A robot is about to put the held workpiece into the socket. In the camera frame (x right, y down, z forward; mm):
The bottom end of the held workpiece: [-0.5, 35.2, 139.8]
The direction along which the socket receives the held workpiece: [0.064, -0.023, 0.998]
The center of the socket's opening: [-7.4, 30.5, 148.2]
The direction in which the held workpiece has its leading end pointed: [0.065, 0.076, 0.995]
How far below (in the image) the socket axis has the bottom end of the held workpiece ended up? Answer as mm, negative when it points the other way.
4.5
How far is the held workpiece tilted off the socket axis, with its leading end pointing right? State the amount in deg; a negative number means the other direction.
0
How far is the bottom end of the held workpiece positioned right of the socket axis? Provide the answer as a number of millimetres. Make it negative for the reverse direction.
7.5
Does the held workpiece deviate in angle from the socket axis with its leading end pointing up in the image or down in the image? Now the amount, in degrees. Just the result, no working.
Down, 6°
